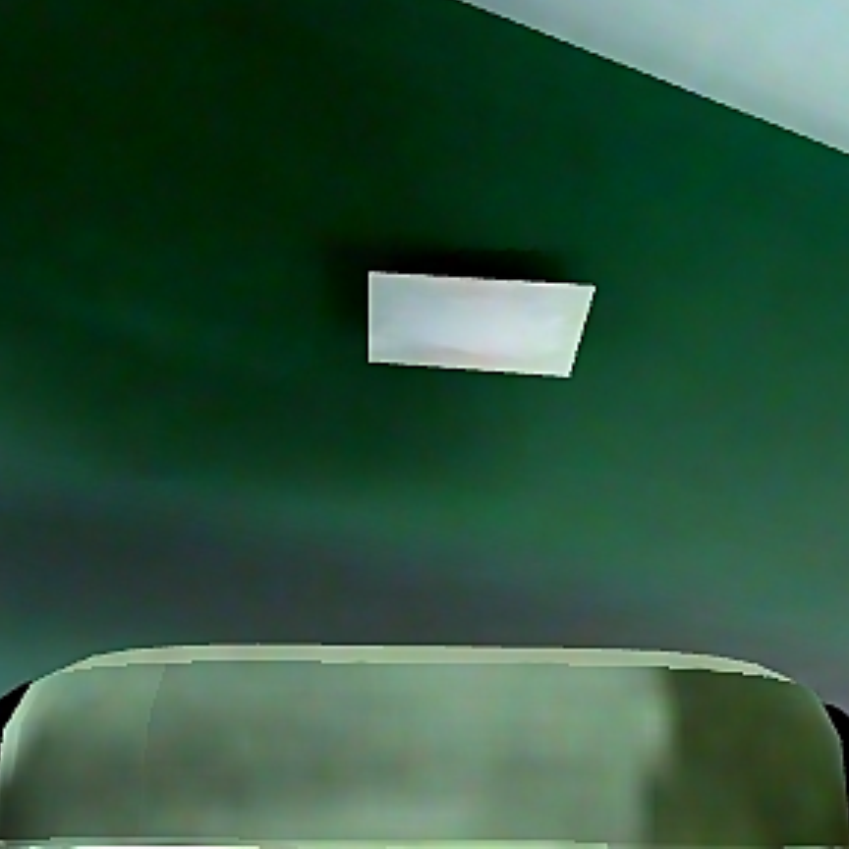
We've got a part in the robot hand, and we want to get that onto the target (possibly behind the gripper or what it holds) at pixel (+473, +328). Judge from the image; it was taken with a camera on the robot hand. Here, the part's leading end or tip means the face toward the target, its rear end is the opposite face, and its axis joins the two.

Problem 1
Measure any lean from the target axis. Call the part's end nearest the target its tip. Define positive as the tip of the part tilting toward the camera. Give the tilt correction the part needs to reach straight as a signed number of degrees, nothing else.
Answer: -3.8

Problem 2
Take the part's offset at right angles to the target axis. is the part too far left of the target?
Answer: yes

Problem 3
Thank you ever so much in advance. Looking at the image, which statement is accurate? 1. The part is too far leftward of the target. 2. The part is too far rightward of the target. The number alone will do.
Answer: 1

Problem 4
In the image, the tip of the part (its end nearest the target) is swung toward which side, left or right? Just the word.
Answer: left
